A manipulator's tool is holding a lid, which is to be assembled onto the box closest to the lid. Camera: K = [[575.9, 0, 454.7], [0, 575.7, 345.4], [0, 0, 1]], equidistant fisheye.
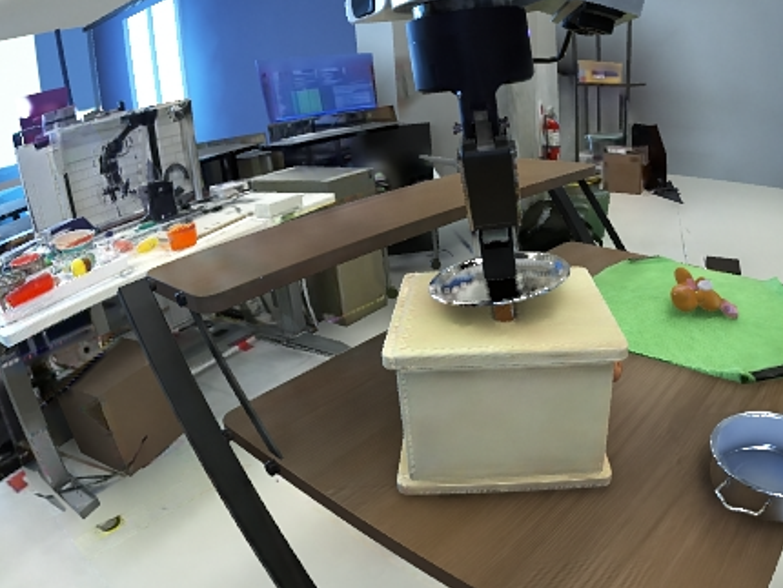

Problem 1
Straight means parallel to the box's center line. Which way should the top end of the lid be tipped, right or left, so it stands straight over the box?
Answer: It should be tipped right.

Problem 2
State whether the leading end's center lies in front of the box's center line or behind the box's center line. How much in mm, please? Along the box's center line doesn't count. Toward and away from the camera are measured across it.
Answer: Can't tell exactly from this view: somewhere between 10.0 mm in front and 5.0 mm behind. I'd look again from closer, or from another side.

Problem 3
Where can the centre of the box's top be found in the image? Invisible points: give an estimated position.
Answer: (500, 303)

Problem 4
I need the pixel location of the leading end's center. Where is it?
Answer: (499, 279)

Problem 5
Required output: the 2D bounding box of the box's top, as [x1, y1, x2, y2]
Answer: [379, 266, 631, 357]

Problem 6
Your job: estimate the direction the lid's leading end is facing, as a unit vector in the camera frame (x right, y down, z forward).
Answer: [0.17, 0.88, 0.44]

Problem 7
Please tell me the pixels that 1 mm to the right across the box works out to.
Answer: 1.4

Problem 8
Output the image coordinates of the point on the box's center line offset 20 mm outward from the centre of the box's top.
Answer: (499, 276)

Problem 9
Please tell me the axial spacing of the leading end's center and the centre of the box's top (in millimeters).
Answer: 17.4 mm

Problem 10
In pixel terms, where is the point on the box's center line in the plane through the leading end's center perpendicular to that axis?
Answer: (499, 280)

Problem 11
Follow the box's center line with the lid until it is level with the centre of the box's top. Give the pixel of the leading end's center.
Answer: (500, 303)
